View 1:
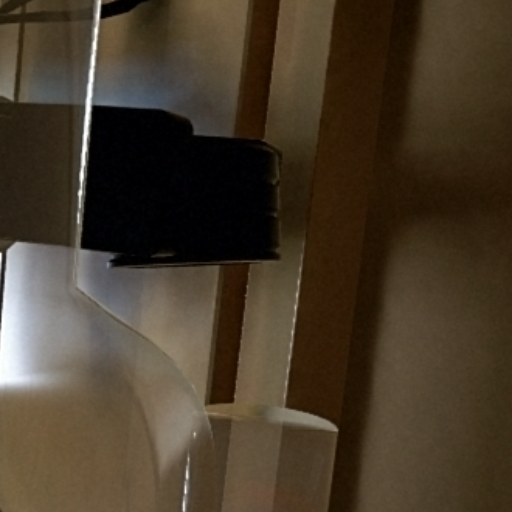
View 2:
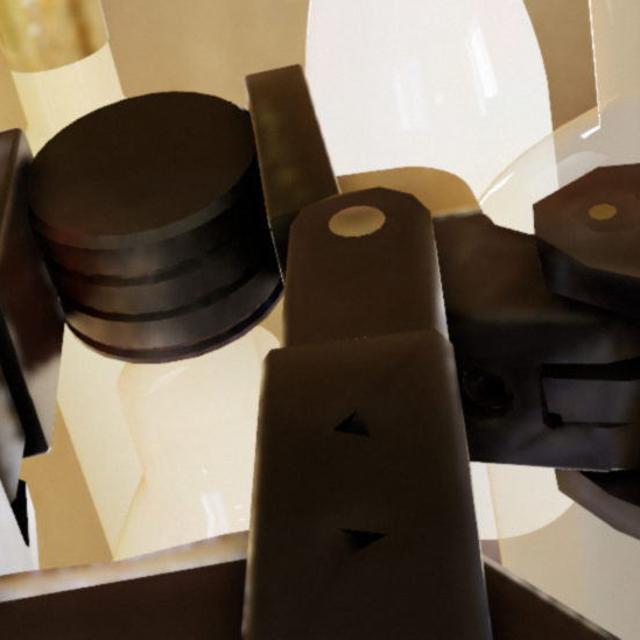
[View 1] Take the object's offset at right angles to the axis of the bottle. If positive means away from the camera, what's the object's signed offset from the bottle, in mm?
+4.6 mm

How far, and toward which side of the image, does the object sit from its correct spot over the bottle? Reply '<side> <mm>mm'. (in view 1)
left 14.7mm

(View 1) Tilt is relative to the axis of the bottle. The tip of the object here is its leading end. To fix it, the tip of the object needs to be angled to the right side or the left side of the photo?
It needs to be angled to the left side.

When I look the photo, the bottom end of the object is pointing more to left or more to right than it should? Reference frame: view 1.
right

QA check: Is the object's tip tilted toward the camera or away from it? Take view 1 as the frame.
The tip is tilted 4° toward the camera.

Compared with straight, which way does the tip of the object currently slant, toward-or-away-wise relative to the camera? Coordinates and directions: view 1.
Toward the camera
